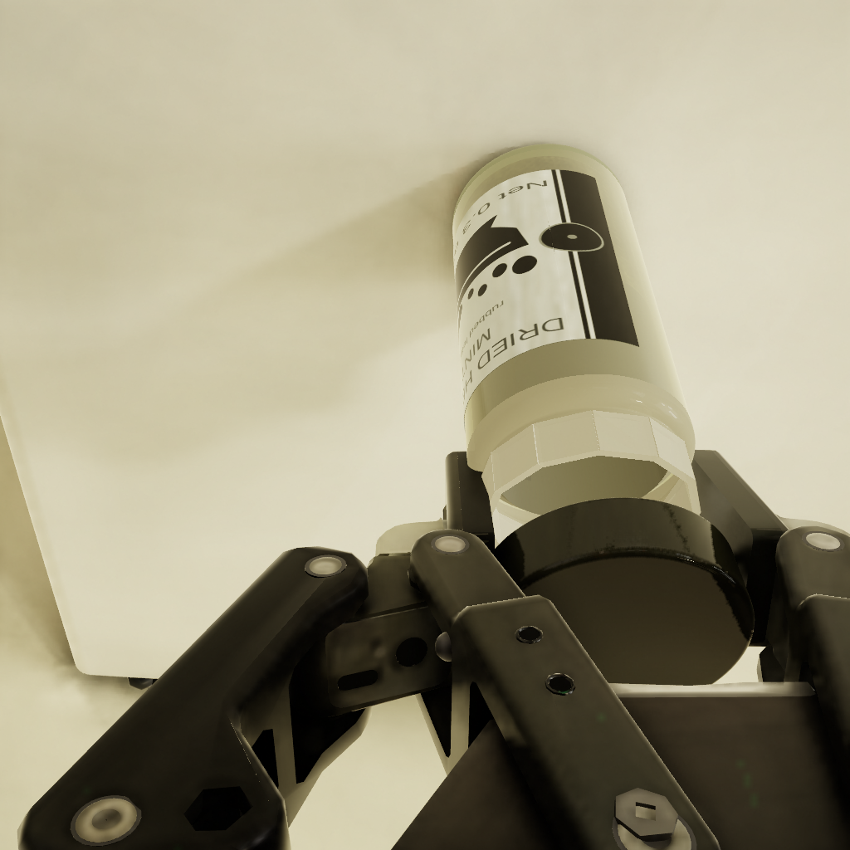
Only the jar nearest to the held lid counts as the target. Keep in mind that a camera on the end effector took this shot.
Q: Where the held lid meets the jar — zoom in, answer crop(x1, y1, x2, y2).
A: crop(390, 300, 770, 680)
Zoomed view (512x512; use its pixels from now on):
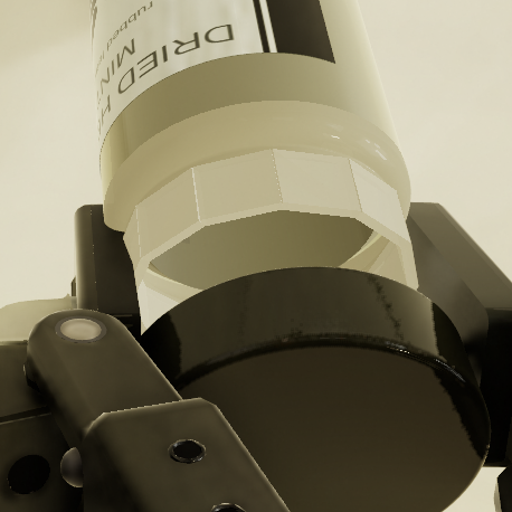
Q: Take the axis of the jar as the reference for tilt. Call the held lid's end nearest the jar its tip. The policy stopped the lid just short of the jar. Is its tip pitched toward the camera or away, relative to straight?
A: Its tip is pitched away from the camera.
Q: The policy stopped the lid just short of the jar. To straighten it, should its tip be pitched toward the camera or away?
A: Its tip should be pitched toward the camera.
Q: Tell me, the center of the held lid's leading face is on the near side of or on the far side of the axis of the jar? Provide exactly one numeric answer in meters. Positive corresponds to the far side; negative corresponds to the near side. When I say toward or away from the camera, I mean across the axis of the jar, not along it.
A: 0.006
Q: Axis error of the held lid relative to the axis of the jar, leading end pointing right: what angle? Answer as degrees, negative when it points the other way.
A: -1
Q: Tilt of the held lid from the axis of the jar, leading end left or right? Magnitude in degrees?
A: 1° left
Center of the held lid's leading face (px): (288, 387)
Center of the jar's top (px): (269, 294)
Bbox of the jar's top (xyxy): [124, 204, 417, 368]
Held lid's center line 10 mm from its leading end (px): (302, 452)
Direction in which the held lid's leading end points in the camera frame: [0.00, -0.64, 0.77]
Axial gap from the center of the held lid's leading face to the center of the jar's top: 0.011 m
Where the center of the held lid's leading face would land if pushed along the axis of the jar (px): (276, 318)
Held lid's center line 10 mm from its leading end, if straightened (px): (301, 459)
